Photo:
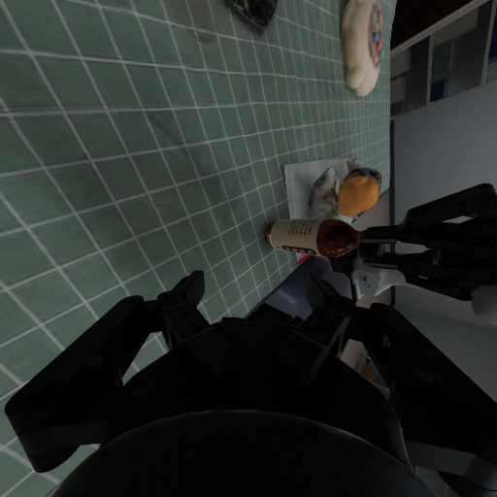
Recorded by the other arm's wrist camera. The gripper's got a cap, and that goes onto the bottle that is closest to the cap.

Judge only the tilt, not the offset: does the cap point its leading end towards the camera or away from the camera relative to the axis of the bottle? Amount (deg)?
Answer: 1.7° away
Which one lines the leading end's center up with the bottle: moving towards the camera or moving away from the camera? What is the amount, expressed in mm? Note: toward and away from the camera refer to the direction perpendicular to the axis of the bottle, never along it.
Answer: Can't tell exactly from this view: somewhere between 4.0 mm away and 21.0 mm away. I'd look again from closer, or from another side.
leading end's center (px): x=363, y=247
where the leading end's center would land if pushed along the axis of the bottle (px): x=356, y=246
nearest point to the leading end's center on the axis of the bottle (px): x=367, y=240
